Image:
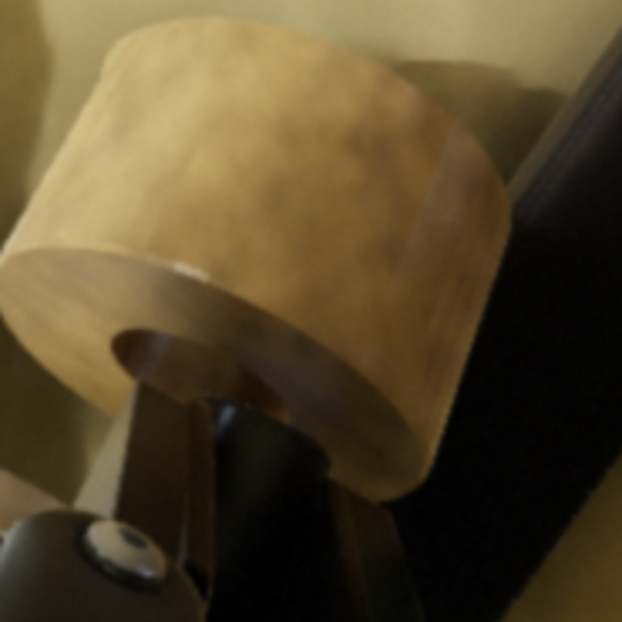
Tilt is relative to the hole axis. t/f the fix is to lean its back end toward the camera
true
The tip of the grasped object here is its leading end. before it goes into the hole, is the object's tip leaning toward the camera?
yes
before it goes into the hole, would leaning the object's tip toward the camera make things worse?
yes
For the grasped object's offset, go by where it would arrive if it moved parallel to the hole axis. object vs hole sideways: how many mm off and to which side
6.8 mm, right
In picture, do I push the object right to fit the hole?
No
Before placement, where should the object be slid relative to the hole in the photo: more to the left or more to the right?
It should be slid more to the left.
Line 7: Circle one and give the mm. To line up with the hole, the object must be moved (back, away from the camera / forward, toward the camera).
Back, away from the camera, 3.1 mm
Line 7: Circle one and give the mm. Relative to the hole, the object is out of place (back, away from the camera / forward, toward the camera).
Forward, toward the camera, 3.1 mm
